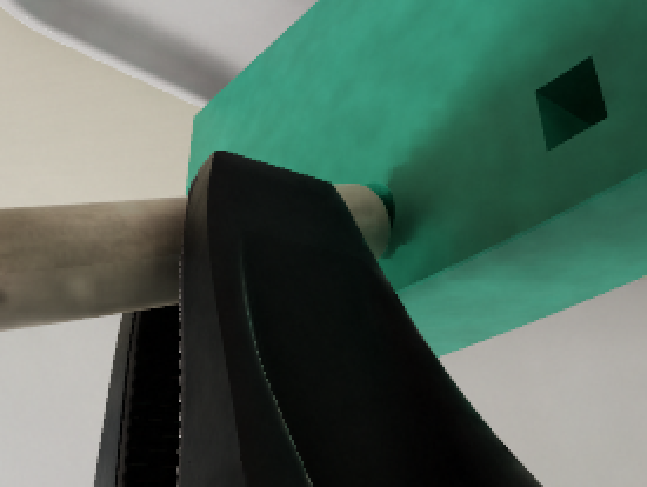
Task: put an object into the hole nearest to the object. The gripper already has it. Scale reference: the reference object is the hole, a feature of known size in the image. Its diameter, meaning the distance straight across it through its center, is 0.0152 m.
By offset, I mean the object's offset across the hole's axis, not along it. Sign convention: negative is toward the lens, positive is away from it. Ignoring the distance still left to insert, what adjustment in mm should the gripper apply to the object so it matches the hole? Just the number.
3.2

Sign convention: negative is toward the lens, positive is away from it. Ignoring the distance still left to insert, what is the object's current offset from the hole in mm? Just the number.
-3.2

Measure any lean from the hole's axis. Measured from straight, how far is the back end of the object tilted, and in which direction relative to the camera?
15°, toward the camera

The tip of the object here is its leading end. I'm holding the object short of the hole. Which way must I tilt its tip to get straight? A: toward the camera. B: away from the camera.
A

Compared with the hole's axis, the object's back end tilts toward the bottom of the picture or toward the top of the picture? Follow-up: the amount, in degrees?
18° down

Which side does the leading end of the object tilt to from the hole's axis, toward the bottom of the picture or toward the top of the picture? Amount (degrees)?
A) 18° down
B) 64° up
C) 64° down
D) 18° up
D

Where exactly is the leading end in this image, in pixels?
(364, 224)

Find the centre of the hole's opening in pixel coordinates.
(365, 223)

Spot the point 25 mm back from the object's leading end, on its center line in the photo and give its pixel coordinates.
(250, 240)

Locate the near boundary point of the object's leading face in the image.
(395, 232)

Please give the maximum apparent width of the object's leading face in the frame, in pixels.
81

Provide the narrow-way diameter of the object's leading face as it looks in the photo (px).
59

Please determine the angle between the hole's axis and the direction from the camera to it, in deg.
54

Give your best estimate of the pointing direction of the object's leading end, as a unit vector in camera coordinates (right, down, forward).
[0.68, 0.00, 0.73]

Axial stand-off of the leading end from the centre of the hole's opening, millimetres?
2.5 mm

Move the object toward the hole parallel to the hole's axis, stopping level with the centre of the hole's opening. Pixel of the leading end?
(375, 228)

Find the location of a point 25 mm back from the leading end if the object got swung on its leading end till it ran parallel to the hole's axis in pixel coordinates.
(240, 180)
